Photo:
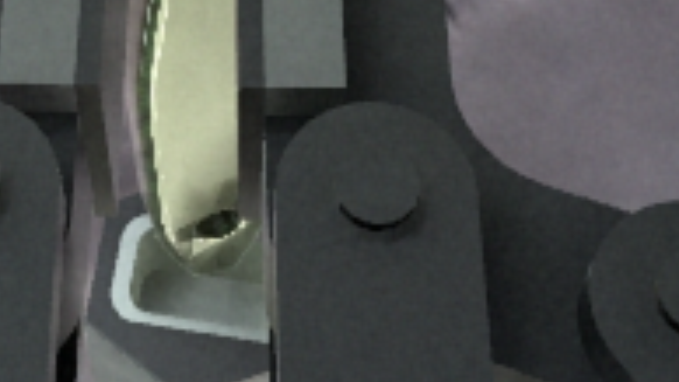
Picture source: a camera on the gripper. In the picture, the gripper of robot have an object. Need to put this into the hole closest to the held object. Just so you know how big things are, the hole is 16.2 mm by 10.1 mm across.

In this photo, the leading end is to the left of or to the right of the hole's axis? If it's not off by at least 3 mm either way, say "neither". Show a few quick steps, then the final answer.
Leading end at (208, 250), hole at (207, 277)
Gap along the axis ≈ 2.5 mm
Pushed straight in, it lands at (208, 260)
Its miss has a component of 1.4 px to the right
Scale that way ≈ 9.29 px/mm
Offset = 1.4 / 9.29 = 0.2 mm
So: neither
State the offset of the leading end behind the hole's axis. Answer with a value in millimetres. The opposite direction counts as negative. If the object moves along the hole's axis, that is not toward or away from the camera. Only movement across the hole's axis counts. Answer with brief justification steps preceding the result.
Leading end at (208, 250), hole at (207, 277)
Gap along the axis ≈ 2.5 mm
Pushed straight in, it lands at (208, 260)
Its miss has a component of 17.0 px away from the viewer
Scale that way ≈ 8.67 px/mm
Offset = 17.0 / 8.67 = 2.0 mm
So: +2.0
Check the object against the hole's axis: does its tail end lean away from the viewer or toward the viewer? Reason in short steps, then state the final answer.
If it were straight, the object would be seen about 24° from end-on
It's seen about 29° from end-on
Its tail end leans 29 - 24 = 5° away from the viewer, so its leading end points toward the viewer
So: away
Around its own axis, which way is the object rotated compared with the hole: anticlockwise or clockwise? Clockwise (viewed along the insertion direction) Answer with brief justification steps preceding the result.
Across its leading end, its midline runs from (179, 259) to (236, 242)
Matched to the hole, that would run from (178, 246) to (238, 255)
So it's rolled about 28° anticlockwise
So: anticlockwise
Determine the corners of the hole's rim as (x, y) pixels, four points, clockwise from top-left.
(141, 223), (287, 245), (275, 333), (125, 309)
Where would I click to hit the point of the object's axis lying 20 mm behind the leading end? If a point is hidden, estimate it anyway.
(206, 151)
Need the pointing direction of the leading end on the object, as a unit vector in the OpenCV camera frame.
[0.07, 0.64, 0.77]
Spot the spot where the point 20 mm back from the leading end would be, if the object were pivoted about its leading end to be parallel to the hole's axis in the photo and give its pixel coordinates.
(207, 166)
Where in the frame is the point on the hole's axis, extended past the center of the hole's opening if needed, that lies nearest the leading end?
(207, 267)
